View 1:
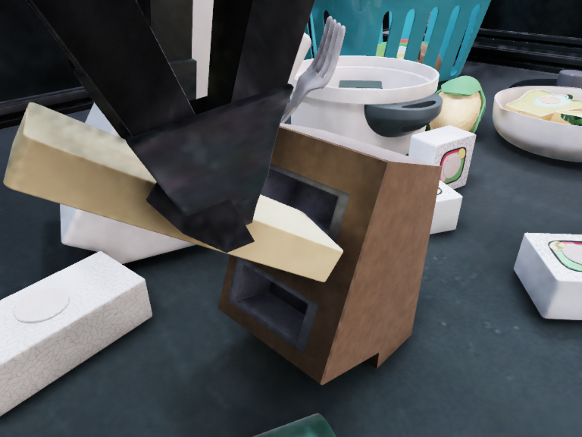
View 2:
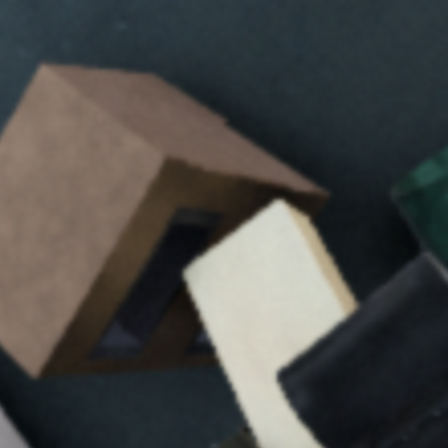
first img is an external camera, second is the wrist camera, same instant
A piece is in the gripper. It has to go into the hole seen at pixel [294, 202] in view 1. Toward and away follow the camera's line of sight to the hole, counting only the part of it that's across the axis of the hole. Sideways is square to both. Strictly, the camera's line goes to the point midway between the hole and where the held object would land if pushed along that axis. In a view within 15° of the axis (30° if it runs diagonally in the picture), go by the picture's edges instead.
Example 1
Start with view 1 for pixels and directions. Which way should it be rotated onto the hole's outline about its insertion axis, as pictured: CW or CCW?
CCW
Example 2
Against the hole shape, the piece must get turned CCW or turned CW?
CCW
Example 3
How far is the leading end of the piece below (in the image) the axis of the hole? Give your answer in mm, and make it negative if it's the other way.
+13.1
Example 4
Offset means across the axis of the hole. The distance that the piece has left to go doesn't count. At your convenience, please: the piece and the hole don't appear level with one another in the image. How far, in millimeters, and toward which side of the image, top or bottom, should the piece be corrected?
Toward the top, 13.1 mm
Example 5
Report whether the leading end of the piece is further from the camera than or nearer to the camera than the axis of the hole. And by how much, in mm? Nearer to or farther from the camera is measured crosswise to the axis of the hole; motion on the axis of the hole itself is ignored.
Nearer, 12.0 mm
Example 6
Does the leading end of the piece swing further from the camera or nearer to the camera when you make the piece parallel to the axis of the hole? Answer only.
Further
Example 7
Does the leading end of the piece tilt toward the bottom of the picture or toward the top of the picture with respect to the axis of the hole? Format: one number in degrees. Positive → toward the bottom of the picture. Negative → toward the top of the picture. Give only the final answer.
+21
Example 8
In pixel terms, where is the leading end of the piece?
[314, 245]
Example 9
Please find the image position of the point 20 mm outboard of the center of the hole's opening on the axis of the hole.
[249, 204]
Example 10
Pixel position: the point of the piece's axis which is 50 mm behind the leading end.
[145, 184]
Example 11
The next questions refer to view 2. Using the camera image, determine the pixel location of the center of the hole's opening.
[156, 286]
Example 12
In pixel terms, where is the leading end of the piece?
[243, 242]
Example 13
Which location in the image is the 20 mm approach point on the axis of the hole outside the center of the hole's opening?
[228, 345]
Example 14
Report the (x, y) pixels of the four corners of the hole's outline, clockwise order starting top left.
[173, 222], [212, 227], [141, 344], [99, 346]
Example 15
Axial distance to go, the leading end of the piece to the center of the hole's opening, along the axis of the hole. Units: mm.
7.8 mm
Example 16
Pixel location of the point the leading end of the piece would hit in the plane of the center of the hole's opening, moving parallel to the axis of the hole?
[215, 221]
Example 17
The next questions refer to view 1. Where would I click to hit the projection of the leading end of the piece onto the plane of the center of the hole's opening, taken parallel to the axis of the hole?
[329, 242]
